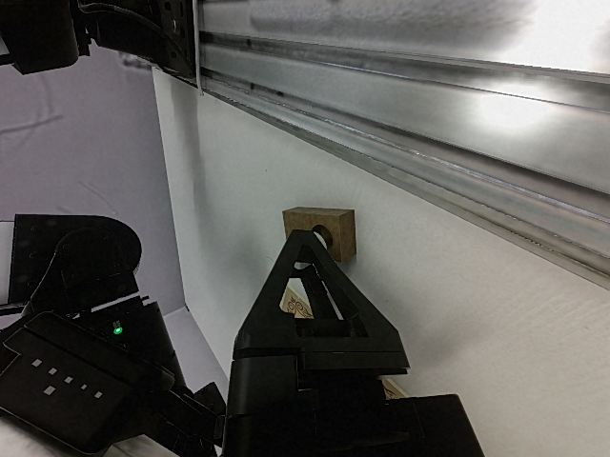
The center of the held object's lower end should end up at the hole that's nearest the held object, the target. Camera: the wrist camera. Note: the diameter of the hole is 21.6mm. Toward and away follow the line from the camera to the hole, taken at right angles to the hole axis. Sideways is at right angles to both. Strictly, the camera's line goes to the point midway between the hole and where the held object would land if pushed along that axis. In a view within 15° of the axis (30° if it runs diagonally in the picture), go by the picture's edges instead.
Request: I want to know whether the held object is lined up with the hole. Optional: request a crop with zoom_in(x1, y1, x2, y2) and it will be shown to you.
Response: zoom_in(280, 200, 380, 300)
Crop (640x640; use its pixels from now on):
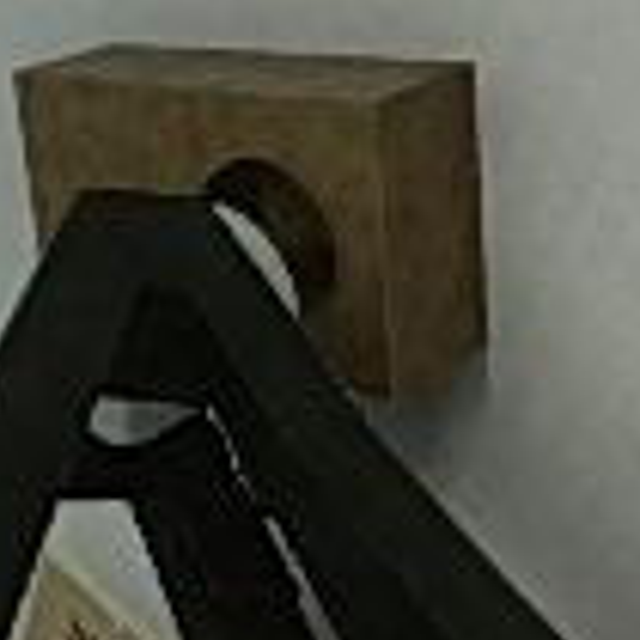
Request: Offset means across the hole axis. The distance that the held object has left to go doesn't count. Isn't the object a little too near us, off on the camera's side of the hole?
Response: Yes
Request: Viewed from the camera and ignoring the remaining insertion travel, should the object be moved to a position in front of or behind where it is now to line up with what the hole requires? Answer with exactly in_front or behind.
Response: behind
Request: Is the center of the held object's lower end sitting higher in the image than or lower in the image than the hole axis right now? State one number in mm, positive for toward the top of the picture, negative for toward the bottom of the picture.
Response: -3.0
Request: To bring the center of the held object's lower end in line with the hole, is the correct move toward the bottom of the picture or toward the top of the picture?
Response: up
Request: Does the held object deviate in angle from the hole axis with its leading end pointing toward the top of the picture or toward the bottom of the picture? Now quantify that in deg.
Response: 2° up
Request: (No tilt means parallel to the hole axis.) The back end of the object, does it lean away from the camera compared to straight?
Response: Yes
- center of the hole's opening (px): [262, 244]
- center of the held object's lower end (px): [235, 286]
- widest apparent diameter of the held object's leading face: 177 px
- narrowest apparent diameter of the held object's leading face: 103 px
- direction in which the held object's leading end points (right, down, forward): [0.75, -0.34, 0.57]
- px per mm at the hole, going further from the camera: 5.9
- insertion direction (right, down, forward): [0.69, -0.27, 0.67]
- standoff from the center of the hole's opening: 11.4 mm
